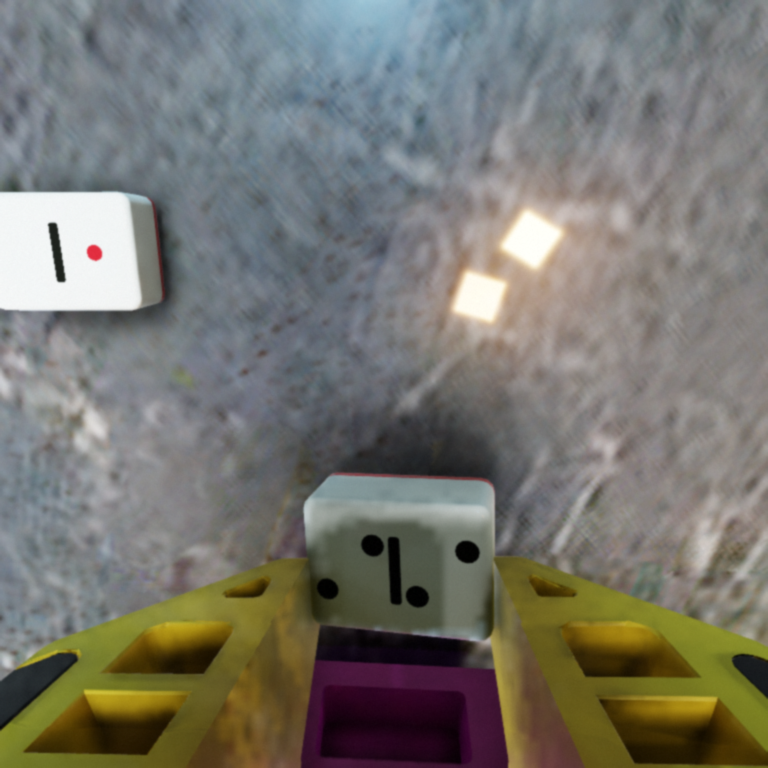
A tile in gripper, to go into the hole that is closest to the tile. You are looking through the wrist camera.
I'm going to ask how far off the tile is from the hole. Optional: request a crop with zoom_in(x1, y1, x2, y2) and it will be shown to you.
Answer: zoom_in(210, 388, 590, 768)
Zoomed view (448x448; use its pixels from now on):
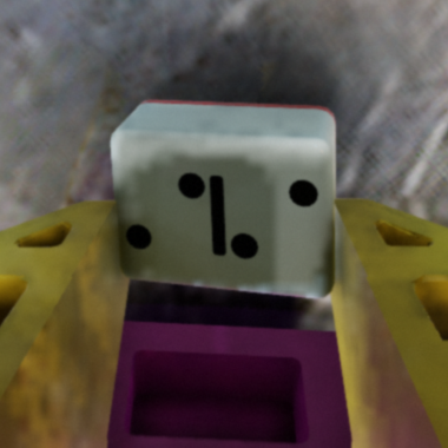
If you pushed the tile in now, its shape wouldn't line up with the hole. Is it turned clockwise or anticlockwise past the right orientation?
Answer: It's turned clockwise past it.
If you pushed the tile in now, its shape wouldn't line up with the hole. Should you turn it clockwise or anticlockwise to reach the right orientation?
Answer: Turn it anticlockwise.
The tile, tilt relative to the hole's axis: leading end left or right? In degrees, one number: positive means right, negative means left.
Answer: 7
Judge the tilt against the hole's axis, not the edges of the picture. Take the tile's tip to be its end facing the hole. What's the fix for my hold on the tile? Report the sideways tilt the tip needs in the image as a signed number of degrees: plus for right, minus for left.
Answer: -7°
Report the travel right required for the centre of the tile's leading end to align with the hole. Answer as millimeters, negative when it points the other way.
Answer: -0.3
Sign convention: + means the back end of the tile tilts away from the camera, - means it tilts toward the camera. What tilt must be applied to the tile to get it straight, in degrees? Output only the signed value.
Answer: -17
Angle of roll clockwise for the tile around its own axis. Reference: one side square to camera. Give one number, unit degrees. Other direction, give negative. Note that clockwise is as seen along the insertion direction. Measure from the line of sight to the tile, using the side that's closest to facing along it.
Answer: 12
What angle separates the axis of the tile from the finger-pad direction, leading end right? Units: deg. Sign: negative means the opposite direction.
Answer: 0
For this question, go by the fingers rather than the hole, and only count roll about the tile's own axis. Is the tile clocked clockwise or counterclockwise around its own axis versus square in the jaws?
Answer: Clockwise
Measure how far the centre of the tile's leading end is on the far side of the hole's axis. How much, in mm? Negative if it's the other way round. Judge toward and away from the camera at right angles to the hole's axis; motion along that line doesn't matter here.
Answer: -1.8
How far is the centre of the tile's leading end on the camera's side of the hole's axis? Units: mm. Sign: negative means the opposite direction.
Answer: 1.8
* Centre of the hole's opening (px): (216, 394)
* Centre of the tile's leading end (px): (230, 263)
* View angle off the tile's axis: 57°
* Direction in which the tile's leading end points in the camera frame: [0.04, 0.98, 0.17]
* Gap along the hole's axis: 34.1 mm
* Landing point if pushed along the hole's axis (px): (217, 405)
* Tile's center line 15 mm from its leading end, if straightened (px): (237, 183)
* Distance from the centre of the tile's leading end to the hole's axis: 1.8 mm
